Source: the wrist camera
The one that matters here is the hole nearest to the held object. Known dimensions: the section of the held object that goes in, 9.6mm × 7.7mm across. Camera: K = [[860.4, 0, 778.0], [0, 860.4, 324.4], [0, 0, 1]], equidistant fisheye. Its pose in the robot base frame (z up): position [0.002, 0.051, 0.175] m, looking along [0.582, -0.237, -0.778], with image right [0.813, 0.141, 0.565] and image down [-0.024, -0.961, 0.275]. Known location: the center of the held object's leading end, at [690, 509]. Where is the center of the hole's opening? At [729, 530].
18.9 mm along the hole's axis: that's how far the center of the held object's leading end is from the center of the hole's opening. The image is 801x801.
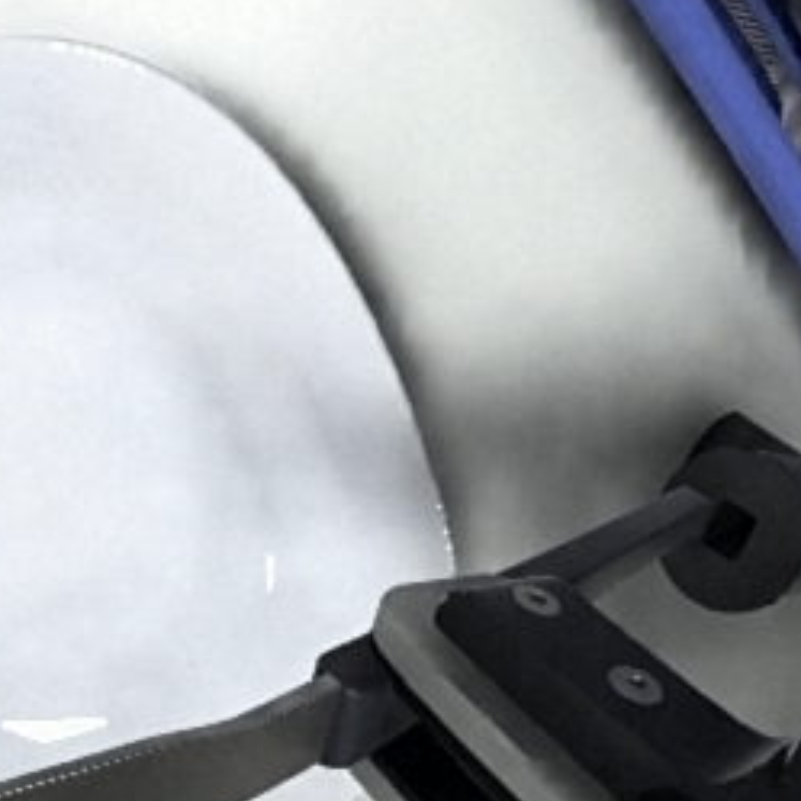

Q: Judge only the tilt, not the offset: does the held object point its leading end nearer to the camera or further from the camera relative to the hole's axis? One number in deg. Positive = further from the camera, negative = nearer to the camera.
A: 3
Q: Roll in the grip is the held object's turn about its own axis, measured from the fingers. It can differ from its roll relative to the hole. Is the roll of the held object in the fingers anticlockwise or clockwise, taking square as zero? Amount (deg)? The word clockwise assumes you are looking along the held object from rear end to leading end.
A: Clockwise, 1°
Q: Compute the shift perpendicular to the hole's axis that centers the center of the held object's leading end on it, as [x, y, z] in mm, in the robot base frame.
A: [0.3, -4.0, 3.5]
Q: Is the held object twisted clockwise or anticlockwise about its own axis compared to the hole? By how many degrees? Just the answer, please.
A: 0°
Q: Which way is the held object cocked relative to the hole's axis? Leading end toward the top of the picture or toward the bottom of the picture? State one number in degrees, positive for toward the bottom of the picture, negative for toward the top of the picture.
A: -11
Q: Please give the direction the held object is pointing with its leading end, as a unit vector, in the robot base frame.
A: [0.75, -0.21, -0.63]
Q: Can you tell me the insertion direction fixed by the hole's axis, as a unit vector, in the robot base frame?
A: [0.78, -0.37, -0.50]
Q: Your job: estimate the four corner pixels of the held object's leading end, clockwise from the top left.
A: [683, 483], [714, 500], [697, 535], [667, 517]
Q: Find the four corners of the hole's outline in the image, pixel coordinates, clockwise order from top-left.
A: [723, 496], [759, 519], [735, 564], [699, 541]
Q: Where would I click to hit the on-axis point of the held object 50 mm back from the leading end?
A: [590, 567]
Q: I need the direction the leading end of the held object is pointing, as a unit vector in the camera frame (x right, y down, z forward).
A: [0.23, 0.01, 0.97]
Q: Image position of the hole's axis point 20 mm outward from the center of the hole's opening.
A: [695, 533]
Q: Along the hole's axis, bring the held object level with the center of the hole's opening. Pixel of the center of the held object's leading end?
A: [722, 509]
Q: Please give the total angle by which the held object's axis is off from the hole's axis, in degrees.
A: 12°
